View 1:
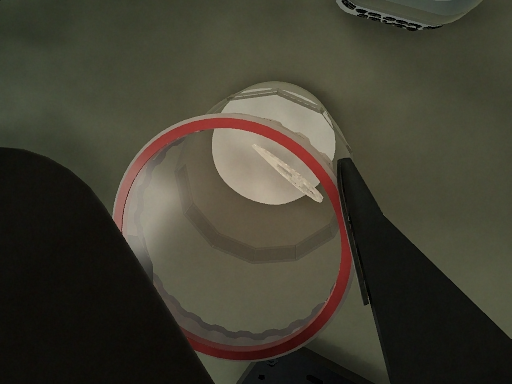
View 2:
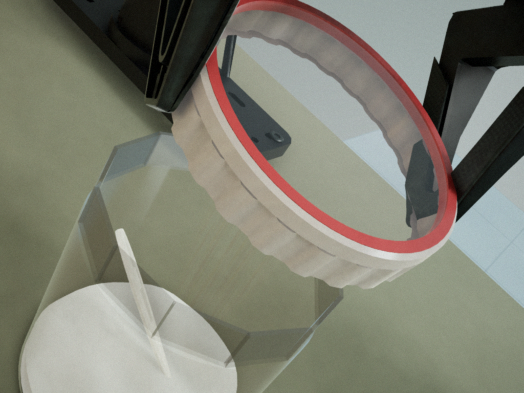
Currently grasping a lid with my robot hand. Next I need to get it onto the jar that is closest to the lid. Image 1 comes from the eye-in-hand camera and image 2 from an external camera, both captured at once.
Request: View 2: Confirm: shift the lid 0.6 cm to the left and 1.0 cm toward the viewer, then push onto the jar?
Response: No. Swing the lid's back end 10° to the left and 9° away from the viewer, pivoting on its leading end. Then make that move, and push it straight on.

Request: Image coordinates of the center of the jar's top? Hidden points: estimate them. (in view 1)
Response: (263, 184)

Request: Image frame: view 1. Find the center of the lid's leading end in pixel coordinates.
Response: (237, 232)

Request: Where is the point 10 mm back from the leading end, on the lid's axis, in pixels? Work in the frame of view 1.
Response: (229, 239)

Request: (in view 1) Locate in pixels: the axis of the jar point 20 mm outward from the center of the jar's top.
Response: (259, 201)

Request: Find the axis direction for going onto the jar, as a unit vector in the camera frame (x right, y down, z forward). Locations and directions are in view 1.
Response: [0.10, -0.33, 0.94]

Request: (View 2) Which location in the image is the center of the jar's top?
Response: (229, 222)

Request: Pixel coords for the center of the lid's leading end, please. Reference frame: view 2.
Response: (305, 146)

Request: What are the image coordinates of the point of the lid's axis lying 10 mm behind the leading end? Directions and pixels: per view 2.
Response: (328, 125)

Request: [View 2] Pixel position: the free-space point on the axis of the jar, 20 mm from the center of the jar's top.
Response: (261, 172)

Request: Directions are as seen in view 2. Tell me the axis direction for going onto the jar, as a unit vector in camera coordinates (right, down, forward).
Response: [-0.47, 0.70, 0.53]

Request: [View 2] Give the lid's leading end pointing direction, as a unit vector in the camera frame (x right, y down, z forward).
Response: [-0.56, 0.52, 0.65]

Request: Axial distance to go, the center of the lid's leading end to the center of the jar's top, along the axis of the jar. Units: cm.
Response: 2.9 cm

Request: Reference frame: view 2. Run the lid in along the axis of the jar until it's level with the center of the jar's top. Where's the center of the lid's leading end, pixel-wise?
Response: (257, 217)

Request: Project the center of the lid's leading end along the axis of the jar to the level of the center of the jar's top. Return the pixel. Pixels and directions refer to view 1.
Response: (246, 204)

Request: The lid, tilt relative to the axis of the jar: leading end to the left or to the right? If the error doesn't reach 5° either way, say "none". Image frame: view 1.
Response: Right

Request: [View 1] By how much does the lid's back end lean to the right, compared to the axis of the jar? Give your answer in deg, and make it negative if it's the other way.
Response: -11

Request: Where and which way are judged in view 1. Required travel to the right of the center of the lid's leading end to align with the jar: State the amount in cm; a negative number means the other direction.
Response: 0.5

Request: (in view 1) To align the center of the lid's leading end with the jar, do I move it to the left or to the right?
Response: Right
